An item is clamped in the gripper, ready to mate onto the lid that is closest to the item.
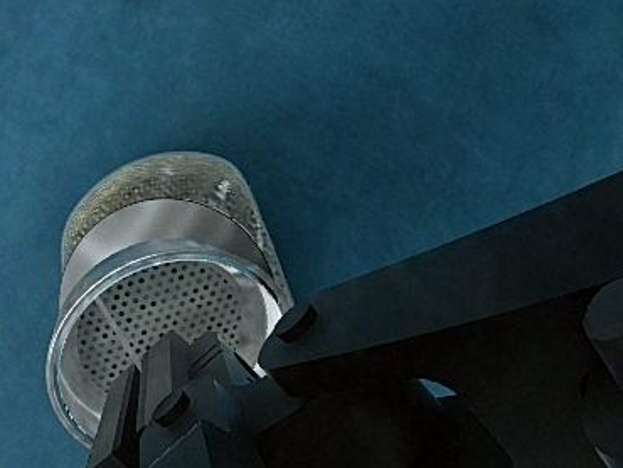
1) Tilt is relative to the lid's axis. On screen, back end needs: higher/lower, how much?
Higher, 18.4°

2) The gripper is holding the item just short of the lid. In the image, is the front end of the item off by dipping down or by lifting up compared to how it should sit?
up

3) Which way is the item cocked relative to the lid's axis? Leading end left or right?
Left

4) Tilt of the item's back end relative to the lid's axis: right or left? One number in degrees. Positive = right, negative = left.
+19.5

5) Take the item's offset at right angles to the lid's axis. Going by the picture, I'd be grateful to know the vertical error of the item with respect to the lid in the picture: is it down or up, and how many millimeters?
Up, 2.3 mm

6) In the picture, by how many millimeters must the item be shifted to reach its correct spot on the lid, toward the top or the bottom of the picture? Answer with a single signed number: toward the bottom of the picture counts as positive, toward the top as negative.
+2.3 mm
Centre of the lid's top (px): [166, 309]
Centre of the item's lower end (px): [161, 334]
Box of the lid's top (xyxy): [57, 197, 277, 415]
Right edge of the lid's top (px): [278, 310]
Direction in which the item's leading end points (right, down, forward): [-0.28, -0.31, 0.91]

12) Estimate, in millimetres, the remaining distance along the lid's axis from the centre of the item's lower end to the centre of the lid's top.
Hard to tell when looking along the axis: roughly 43 to 62 mm. A look from the side would help.
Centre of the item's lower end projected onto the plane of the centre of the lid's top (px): [180, 301]
